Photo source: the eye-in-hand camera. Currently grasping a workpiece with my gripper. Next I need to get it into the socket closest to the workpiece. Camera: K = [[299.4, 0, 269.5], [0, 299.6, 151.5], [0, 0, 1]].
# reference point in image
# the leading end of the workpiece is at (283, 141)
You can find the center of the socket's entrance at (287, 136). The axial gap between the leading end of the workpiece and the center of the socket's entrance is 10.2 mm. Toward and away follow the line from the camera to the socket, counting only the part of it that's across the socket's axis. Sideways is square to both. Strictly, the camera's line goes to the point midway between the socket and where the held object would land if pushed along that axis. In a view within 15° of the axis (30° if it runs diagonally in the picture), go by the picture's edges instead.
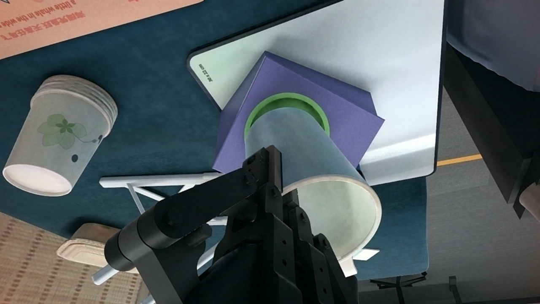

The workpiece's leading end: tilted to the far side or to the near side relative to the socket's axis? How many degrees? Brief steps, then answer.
If it were straight, the workpiece would be seen about 16° from end-on
It's seen about 33° from end-on
Its rear end leans 33 - 16 = 17° to the far side, so its leading end points to the near side
Answer: 17° to the near side
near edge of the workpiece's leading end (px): (267, 111)
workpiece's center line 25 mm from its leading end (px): (289, 157)
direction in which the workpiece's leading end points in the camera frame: [-0.16, -0.54, 0.82]
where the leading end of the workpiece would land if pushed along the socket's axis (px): (281, 138)
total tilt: 18°
